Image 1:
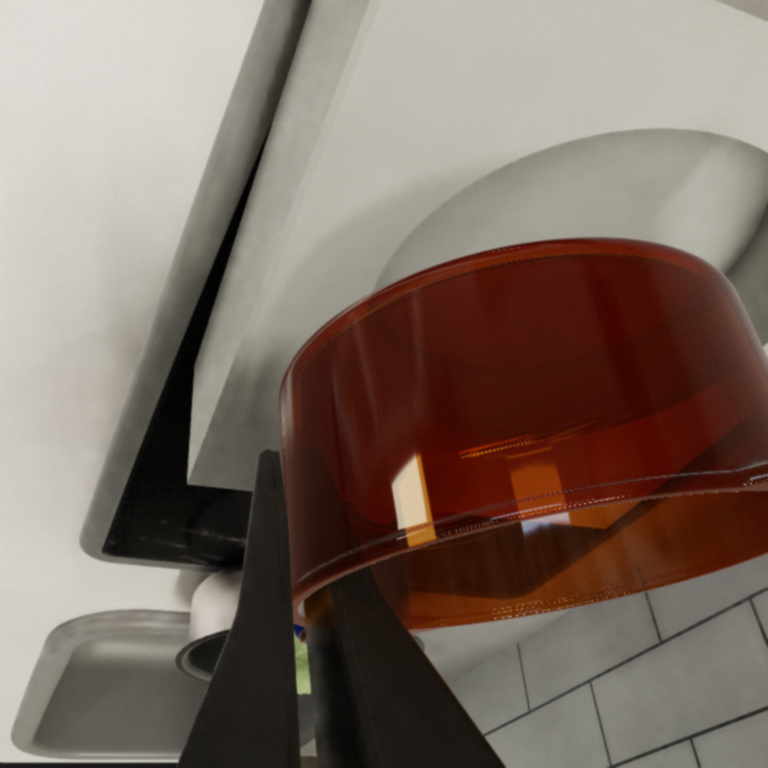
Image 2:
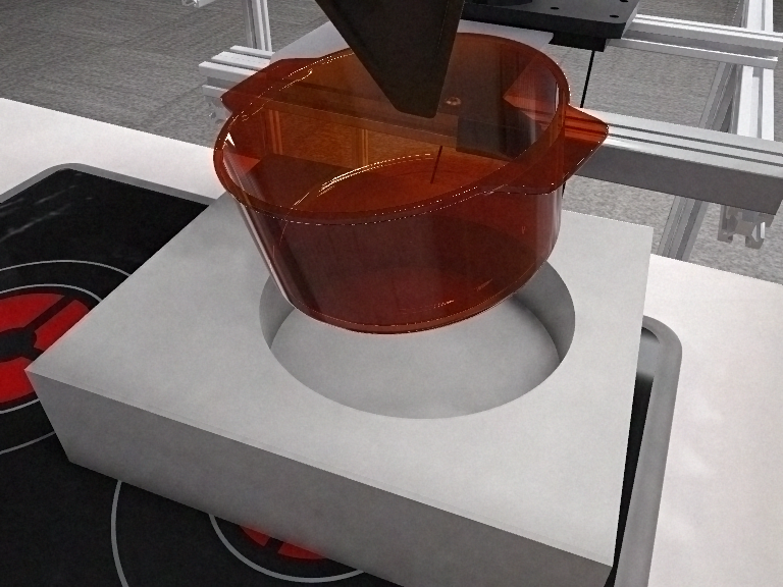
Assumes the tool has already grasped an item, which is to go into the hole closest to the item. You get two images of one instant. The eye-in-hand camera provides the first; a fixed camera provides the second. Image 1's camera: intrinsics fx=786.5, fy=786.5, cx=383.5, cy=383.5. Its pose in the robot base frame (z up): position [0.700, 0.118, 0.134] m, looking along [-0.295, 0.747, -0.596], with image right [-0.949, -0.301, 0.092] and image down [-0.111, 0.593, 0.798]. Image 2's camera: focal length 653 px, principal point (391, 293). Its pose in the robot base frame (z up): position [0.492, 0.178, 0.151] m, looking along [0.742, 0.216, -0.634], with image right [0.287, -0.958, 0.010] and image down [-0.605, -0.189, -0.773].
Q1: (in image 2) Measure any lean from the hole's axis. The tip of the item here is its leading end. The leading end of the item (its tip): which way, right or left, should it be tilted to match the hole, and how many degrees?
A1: Left, 11.1°

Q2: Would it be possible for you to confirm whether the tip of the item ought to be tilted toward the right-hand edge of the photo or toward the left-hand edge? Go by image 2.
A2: It ought to be tilted toward the left-hand edge.

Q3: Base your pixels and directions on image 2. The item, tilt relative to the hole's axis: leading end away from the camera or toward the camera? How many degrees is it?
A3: Away, 4.3°

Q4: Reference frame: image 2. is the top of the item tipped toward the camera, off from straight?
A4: yes

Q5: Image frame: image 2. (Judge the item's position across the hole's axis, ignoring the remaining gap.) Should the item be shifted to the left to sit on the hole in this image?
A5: No

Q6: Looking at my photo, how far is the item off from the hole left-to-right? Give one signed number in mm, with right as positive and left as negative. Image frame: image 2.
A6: -2 mm

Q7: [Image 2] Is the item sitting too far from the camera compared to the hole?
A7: Yes
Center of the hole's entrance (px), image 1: (585, 318)
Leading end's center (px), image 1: (500, 363)
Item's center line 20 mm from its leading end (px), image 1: (526, 467)
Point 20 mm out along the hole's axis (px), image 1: (613, 405)
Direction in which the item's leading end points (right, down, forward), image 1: [-0.15, -0.89, 0.42]
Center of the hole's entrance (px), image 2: (416, 297)
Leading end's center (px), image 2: (411, 234)
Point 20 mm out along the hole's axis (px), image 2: (419, 235)
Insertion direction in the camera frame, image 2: [-0.01, 0.77, 0.63]
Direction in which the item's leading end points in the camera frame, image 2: [0.19, 0.72, 0.67]
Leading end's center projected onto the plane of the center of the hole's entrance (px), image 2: (411, 258)
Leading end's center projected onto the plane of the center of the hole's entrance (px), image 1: (492, 328)

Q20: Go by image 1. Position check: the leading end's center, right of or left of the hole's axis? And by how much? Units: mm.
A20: Left, 17 mm

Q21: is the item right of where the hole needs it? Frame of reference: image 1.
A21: no
